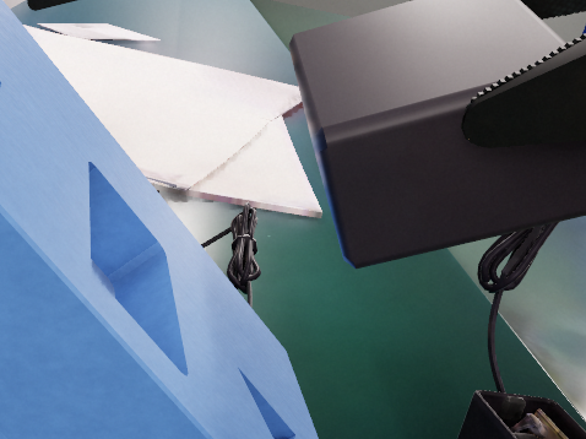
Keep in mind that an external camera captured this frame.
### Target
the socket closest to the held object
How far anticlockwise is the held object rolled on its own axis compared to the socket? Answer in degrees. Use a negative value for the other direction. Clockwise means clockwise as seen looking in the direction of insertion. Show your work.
Across its leading end, its midline runs from (297, 77) to (328, 205)
Matched to the socket, that would run from (297, 76) to (328, 205)
So it's rolled about 1° anticlockwise
Answer: 1
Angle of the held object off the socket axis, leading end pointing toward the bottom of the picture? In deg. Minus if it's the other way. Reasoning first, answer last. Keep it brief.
Leading end at (313, 143)
20 mm back along its center line: (425, 114)
If it were straight, that would be at (409, 77)
The difference has a component of 39.5 px toward the bottom of the picture
At about 5.69 px/mm, that's 39.5 / 5.69 = 6.9 mm
Its tail end leans asin(6.9 / 20) = 20° that way, so its leading end points toward the top of the picture
Answer: -20
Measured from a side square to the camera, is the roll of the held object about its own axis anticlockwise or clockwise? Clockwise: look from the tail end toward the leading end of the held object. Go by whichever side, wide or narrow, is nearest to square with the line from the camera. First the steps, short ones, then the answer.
Across its leading end, its midline runs from (297, 77) to (328, 205)
Square to the camera, that would run from (296, 72) to (331, 213)
So it's rolled about 26° anticlockwise
Answer: anticlockwise
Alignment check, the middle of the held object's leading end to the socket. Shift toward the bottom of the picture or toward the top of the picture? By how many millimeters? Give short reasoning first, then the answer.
Leading end at (313, 143), socket at (134, 258)
Gap along the axis ≈ 40.2 mm
Pushed straight in, it lands at (135, 266)
Its miss has a component of 6.9 px toward the bottom of the picture
Scale that way ≈ 5.24 px/mm
Offset = 6.9 / 5.24 = 1.3 mm
Answer: up, 1.3 mm
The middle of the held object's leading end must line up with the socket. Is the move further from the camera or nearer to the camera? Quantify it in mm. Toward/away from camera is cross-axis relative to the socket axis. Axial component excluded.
further, 2.8 mm
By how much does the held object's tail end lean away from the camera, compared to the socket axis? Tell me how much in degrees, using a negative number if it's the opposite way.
1
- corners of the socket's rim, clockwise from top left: (88, 157), (165, 249), (189, 382), (91, 271)
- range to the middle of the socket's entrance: 17.4 cm
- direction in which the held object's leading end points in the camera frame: [-0.95, 0.24, 0.18]
